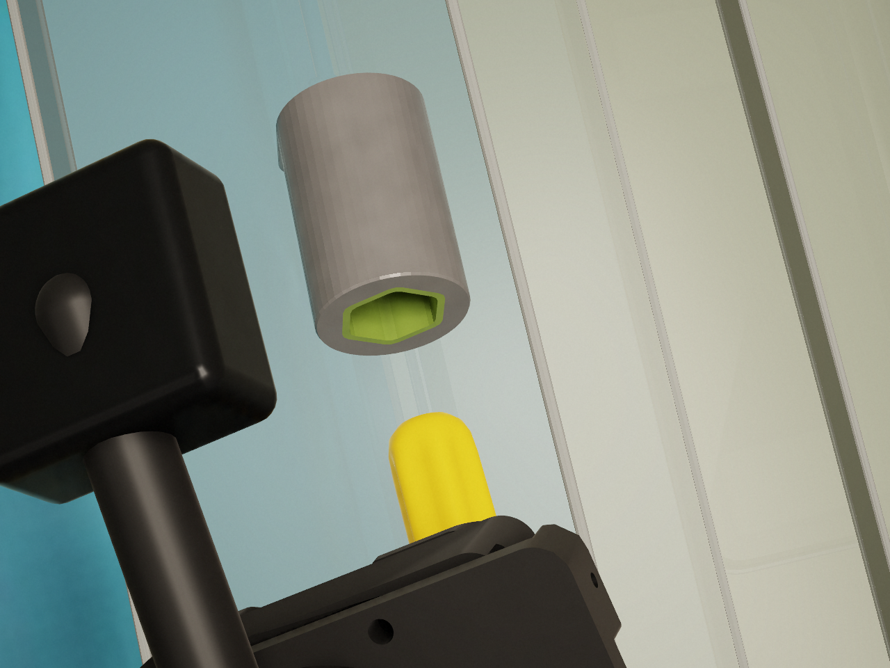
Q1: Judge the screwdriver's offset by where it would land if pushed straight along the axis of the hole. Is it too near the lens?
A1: Yes
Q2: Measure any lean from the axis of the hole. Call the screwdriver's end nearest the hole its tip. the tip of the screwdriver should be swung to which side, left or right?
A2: right
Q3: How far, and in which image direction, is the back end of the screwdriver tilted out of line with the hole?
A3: 3° to the right
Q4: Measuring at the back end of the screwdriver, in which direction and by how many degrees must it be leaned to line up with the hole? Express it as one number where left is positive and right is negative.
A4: +3°
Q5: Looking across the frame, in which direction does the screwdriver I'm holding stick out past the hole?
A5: To the right.
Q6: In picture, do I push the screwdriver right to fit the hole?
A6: No
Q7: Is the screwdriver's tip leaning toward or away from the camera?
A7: It's leaning toward the camera.
